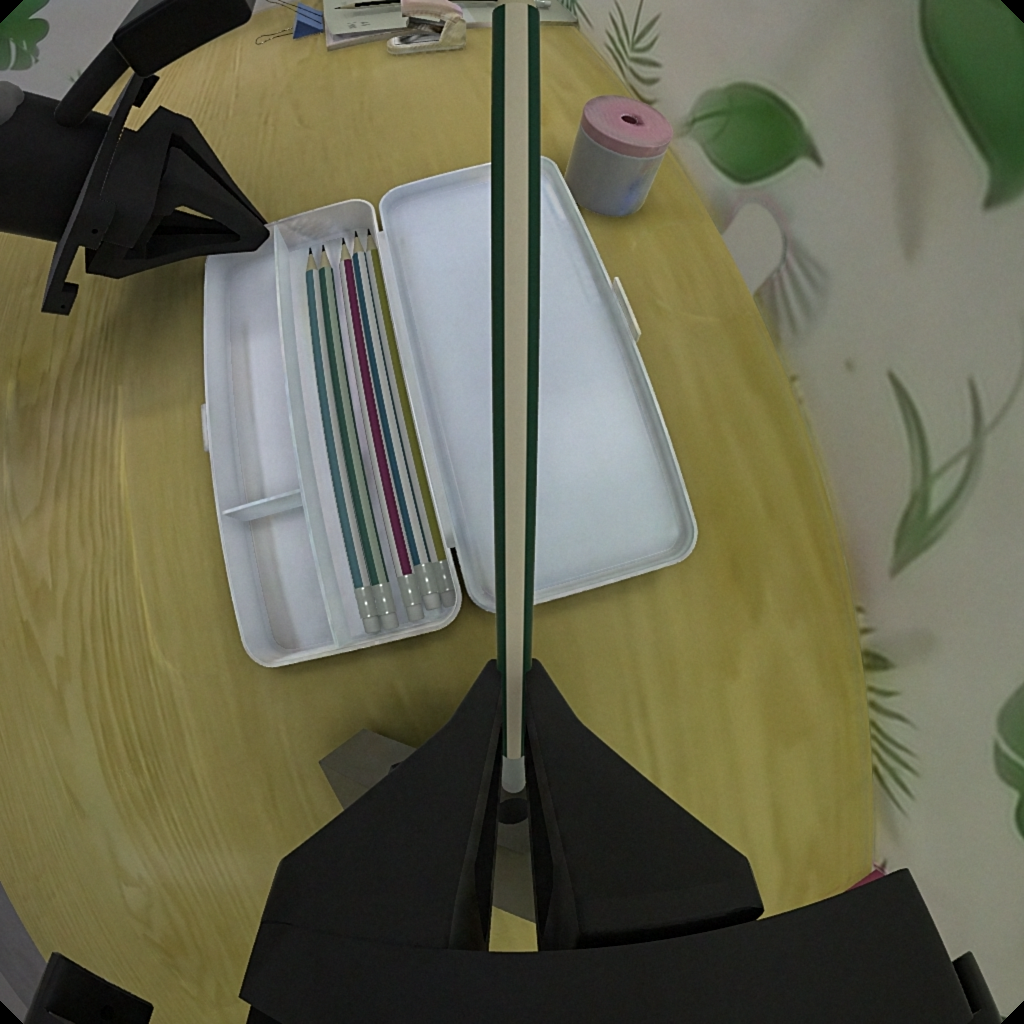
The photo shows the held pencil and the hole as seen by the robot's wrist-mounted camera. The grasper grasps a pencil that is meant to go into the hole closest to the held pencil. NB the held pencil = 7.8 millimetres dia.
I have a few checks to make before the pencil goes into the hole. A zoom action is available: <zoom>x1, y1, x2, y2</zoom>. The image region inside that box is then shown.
<zoom>420, 680, 610, 870</zoom>
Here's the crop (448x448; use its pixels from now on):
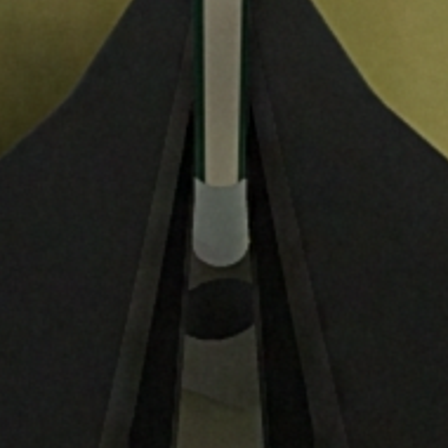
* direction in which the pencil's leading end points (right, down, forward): [0.00, 0.90, 0.44]
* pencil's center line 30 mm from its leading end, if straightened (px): [163, 52]
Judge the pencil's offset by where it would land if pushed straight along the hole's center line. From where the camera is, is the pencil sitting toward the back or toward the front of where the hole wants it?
back
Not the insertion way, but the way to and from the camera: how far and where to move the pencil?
8.7 mm closer to the camera
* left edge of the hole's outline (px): [175, 320]
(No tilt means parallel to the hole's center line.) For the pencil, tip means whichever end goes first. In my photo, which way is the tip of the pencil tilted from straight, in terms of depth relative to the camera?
Away from the camera
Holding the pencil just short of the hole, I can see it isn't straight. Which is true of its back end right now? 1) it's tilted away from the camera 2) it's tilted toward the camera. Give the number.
2
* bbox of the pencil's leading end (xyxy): [192, 224, 247, 268]
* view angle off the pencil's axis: 32.1 deg
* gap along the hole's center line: 1.7 mm
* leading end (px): [220, 246]
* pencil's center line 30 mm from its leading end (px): [221, 94]
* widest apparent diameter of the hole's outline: 90 px
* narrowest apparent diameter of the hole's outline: 60 px
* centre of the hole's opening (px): [219, 308]
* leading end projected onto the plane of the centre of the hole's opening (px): [223, 256]
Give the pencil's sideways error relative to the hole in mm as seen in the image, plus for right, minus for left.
+2.3 mm
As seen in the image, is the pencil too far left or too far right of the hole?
Too far right
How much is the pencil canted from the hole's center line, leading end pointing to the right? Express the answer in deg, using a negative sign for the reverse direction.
-8.5
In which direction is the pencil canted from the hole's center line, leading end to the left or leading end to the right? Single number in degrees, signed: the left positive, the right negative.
8.5
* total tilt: 18.4 deg
